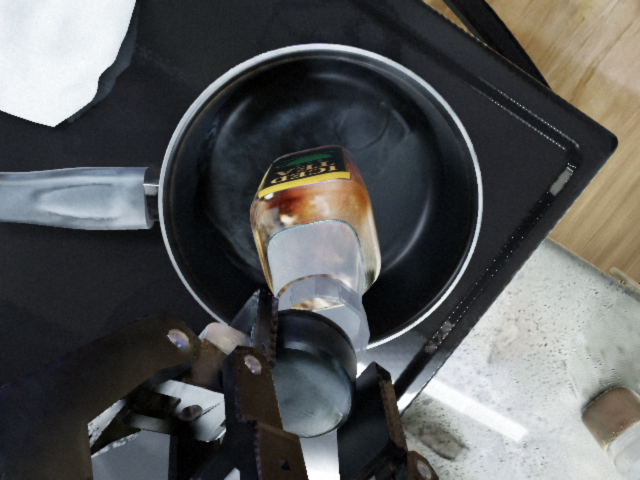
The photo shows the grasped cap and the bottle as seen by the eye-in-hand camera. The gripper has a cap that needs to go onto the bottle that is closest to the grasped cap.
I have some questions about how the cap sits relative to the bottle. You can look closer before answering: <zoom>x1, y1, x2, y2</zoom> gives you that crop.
<zoom>160, 240, 400, 480</zoom>
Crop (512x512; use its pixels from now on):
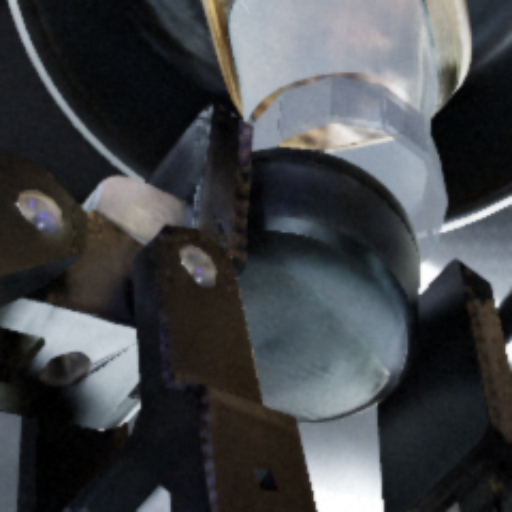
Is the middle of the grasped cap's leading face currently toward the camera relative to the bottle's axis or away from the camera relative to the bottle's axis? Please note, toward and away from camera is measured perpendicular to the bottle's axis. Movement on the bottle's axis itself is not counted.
away
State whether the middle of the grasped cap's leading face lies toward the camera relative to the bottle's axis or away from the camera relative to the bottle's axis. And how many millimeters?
3.8 mm away
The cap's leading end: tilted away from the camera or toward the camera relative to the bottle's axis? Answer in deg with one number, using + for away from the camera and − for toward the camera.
-6.0
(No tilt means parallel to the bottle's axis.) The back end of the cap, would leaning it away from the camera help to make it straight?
No
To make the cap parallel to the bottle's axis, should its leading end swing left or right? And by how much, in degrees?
5.0 deg left
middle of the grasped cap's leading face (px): [302, 247]
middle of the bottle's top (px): [341, 210]
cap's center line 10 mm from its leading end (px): [294, 290]
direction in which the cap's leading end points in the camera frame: [0.08, -0.44, 0.89]
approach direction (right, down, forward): [-0.01, -0.35, 0.94]
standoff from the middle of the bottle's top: 5.0 mm
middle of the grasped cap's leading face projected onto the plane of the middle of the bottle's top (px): [303, 230]
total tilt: 7.8 deg
